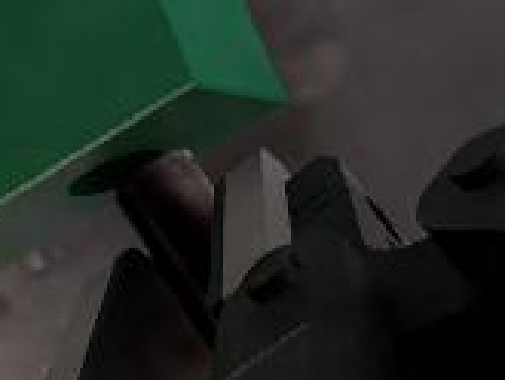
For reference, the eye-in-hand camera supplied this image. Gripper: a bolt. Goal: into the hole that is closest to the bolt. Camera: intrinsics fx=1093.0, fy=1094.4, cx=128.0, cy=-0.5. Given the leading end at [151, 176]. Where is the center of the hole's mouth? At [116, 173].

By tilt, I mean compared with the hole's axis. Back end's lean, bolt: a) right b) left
a
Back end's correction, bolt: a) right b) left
b
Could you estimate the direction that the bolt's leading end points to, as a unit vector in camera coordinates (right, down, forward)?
[-0.53, -0.73, 0.43]
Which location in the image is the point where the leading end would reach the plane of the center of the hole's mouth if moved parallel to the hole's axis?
[146, 162]
